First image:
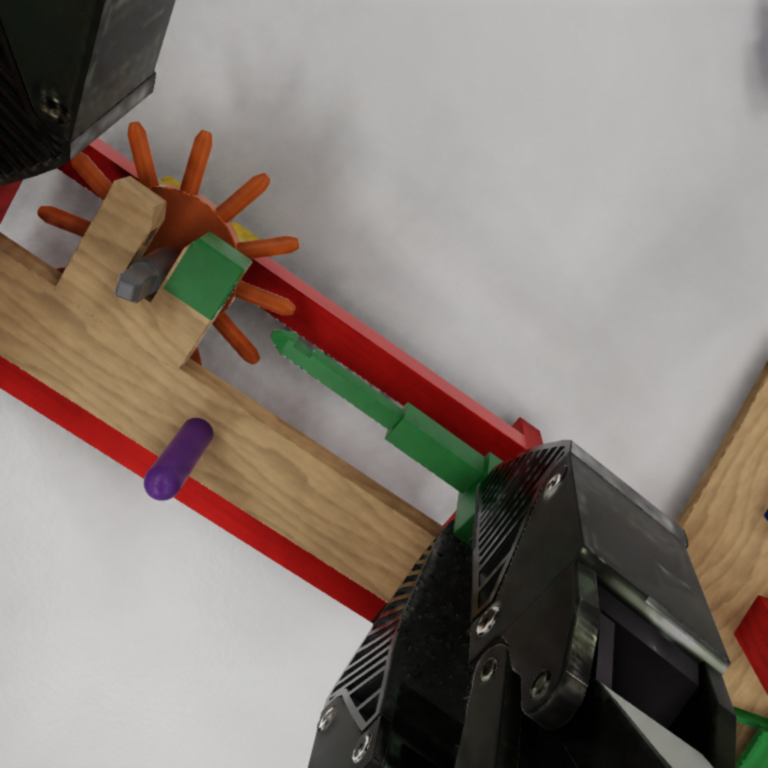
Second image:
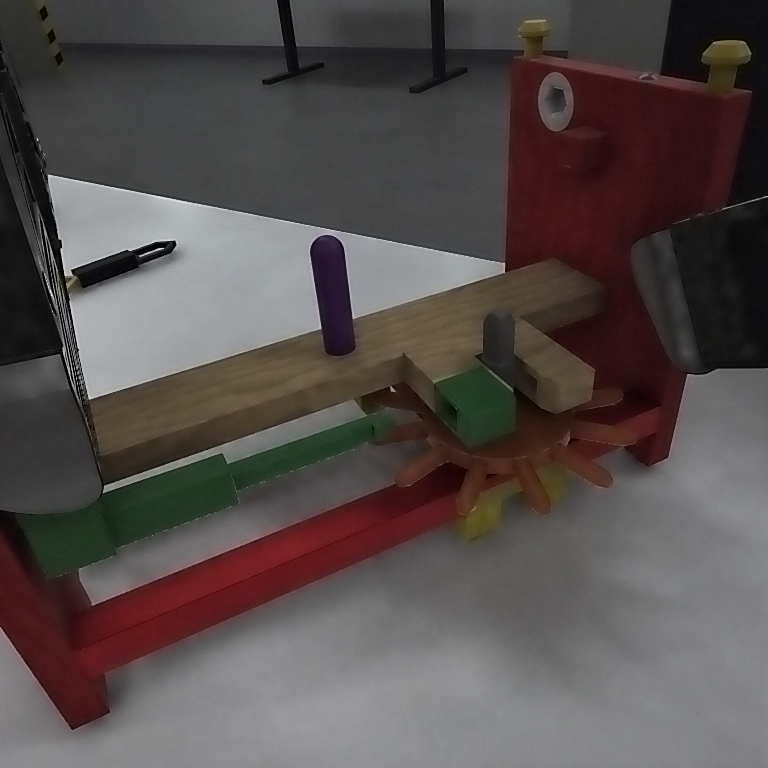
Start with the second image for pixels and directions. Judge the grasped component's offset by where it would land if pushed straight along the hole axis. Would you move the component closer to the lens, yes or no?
No
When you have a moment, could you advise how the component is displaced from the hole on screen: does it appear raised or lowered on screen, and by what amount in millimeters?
Raised, 3 mm
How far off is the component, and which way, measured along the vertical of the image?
3 mm toward the top
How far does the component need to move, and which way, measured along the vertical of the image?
3 mm toward the bottom
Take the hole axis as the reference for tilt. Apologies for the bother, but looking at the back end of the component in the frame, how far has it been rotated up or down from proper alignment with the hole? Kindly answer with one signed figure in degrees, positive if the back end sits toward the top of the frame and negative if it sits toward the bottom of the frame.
+2°
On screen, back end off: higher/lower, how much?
Higher, 2°
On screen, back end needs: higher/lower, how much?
Lower, 2°
